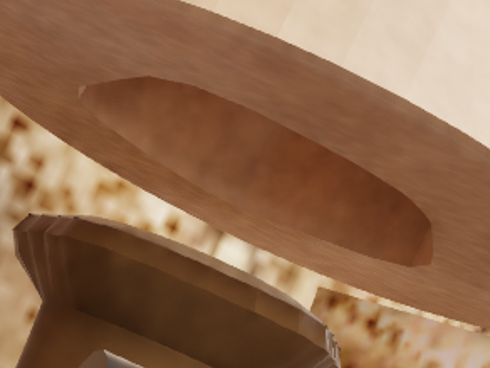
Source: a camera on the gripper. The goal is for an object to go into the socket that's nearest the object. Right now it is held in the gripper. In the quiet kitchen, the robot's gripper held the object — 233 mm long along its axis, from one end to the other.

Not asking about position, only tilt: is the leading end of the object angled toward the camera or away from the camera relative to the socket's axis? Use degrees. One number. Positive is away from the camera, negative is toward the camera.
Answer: -1

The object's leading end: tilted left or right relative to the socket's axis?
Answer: left

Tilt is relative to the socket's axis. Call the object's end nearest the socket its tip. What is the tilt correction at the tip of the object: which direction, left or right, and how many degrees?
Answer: Right, 3°

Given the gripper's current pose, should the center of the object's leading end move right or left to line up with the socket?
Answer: right

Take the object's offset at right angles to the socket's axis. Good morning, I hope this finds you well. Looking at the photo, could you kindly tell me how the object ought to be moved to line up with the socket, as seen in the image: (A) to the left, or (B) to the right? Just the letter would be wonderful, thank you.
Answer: B

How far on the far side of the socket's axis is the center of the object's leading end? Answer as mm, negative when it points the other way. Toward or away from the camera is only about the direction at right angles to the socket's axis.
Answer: 7.1

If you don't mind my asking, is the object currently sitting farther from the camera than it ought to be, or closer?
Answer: farther
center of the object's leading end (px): [196, 257]
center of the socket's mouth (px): [258, 173]
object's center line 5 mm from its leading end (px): [183, 289]
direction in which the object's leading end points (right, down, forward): [0.40, -0.91, 0.10]
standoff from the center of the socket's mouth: 13.6 mm
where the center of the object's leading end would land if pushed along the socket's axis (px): [236, 175]
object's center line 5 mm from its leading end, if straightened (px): [181, 288]
